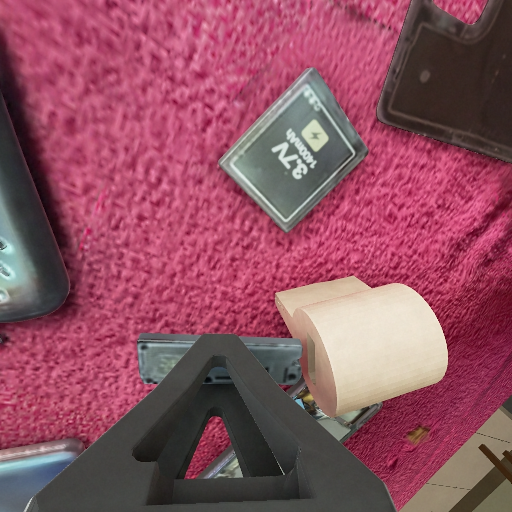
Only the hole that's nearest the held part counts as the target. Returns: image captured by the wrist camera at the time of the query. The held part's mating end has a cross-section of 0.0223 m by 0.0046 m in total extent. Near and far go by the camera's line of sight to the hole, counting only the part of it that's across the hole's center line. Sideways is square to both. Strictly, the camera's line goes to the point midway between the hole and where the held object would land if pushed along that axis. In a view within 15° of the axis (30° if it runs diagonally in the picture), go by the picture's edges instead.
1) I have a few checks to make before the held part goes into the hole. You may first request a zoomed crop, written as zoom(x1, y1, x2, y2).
zoom(90, 232, 370, 512)
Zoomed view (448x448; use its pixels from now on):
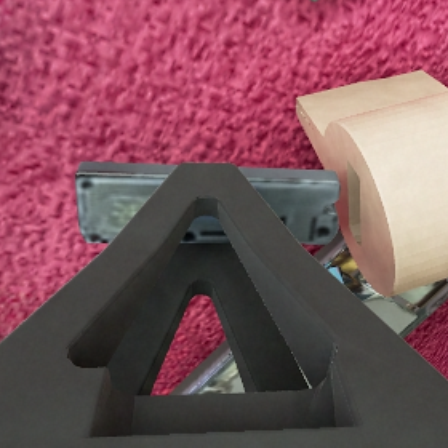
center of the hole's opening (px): (354, 205)
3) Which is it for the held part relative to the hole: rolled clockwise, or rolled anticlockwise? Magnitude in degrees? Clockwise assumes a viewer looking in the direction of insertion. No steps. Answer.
anticlockwise, 3°
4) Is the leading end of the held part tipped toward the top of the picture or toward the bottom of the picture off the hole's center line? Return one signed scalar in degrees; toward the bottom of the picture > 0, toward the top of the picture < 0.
16
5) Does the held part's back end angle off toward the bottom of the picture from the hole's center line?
no
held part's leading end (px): (339, 208)
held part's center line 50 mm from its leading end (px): (144, 206)
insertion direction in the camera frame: [0.96, -0.21, 0.20]
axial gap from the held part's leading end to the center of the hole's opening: 4 mm
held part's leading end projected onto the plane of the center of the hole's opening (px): (354, 204)
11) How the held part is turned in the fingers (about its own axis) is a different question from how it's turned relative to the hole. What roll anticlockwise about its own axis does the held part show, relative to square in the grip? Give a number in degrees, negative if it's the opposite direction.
4
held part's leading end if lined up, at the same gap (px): (339, 209)
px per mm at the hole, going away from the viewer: 1.1
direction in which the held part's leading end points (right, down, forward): [0.99, 0.05, 0.10]
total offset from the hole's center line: 0 mm
